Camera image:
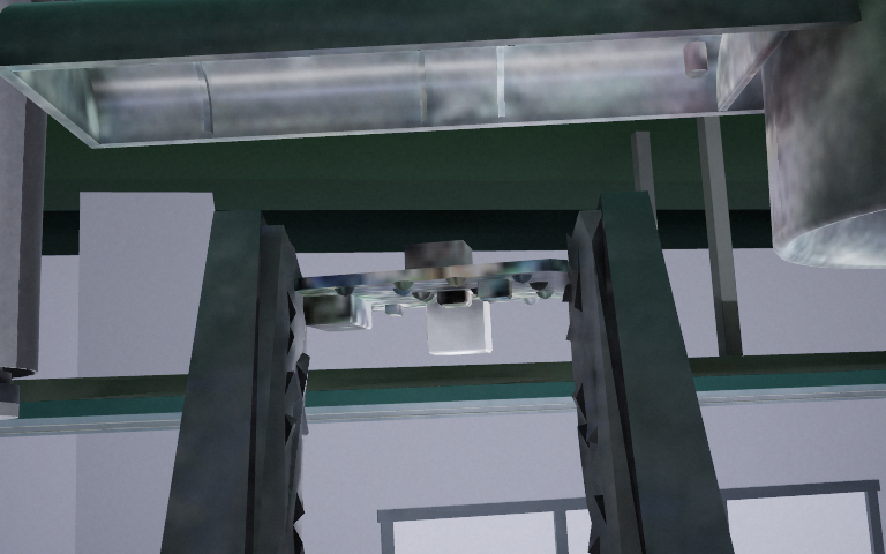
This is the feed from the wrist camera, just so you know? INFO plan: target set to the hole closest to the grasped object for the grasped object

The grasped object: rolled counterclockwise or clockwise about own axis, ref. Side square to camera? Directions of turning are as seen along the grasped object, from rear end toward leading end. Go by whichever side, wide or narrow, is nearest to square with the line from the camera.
counterclockwise
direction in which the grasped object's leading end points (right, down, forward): [-0.05, -0.99, 0.15]
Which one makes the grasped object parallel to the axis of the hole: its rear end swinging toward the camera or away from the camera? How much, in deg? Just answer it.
toward, 1 degree
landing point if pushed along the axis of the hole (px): x=427, y=20
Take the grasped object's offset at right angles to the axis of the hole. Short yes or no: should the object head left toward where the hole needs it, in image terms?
Yes
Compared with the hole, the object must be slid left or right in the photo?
Left
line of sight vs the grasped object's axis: 80 degrees
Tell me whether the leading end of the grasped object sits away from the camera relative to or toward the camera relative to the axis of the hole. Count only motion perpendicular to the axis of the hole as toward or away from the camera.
toward
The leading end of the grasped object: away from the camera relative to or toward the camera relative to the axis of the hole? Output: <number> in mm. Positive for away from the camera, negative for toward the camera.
-21.6
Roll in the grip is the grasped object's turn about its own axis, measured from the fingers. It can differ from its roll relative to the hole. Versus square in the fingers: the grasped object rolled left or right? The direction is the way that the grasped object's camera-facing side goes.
left
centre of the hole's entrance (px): x=402, y=93
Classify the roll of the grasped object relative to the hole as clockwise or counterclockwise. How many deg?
counterclockwise, 10 degrees
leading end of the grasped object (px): x=438, y=247
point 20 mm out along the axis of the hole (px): x=408, y=247
